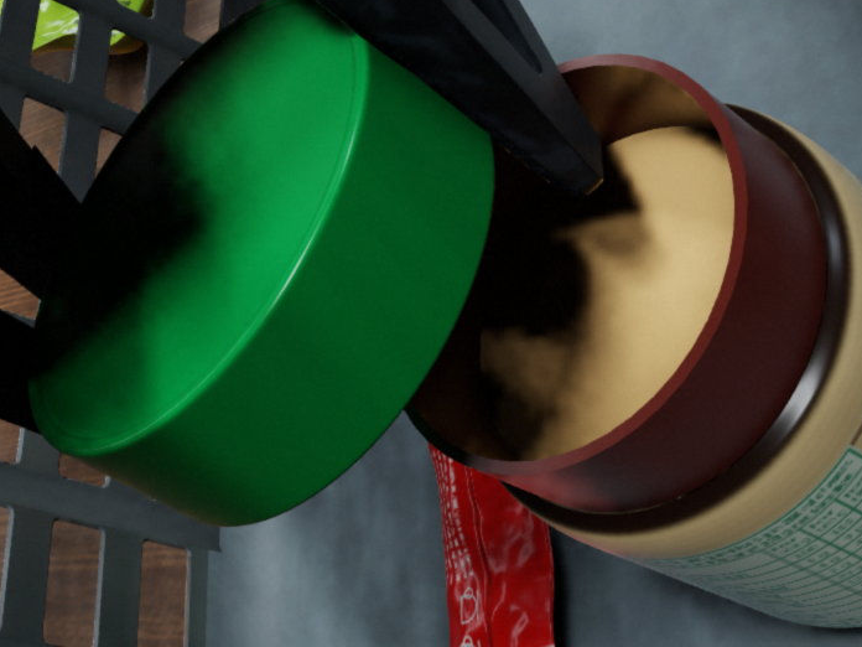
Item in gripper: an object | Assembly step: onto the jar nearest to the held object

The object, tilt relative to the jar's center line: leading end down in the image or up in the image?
down
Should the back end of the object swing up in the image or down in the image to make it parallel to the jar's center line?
down
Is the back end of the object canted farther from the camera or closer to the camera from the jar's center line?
farther
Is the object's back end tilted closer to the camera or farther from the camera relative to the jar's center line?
farther
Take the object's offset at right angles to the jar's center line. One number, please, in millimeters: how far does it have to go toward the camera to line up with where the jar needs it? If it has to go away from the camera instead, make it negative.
+14 mm
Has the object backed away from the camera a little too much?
Yes
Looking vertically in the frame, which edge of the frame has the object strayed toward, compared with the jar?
The bottom edge
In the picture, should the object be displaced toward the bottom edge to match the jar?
No
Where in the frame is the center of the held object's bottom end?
(306, 283)
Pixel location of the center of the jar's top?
(544, 253)
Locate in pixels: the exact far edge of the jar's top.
(414, 194)
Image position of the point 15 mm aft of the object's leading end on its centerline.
(218, 229)
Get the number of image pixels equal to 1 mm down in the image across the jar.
7.6
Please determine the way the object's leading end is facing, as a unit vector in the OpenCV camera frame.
[0.72, 0.50, 0.48]
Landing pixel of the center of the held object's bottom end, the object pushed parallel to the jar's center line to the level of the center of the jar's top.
(417, 336)
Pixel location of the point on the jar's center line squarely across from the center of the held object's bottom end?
(435, 189)
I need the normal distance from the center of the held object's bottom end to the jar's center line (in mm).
23
